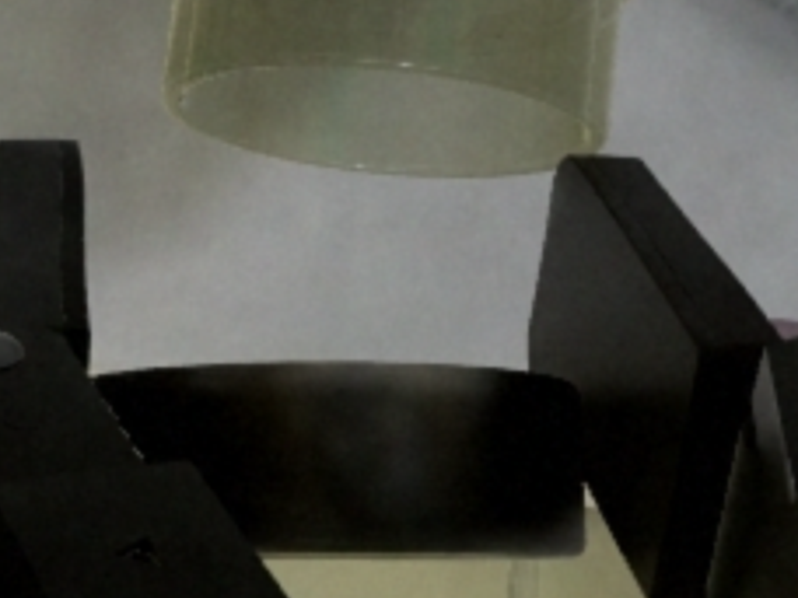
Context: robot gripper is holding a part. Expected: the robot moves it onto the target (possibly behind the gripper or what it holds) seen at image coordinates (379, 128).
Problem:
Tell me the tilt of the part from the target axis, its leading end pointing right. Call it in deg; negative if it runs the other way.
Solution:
-7
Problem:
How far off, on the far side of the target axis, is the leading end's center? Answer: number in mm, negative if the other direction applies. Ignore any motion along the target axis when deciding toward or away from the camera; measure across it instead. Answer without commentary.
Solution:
0.4
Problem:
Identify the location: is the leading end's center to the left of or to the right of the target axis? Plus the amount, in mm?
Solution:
3.2 mm left
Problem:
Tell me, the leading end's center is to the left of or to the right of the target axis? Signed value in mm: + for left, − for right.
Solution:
3.2
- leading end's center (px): [312, 388]
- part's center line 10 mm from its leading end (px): [314, 507]
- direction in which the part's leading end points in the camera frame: [0.01, -0.98, 0.18]
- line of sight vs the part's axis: 84°
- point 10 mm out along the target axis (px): [367, 241]
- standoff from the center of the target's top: 23.1 mm
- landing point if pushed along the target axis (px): [342, 125]
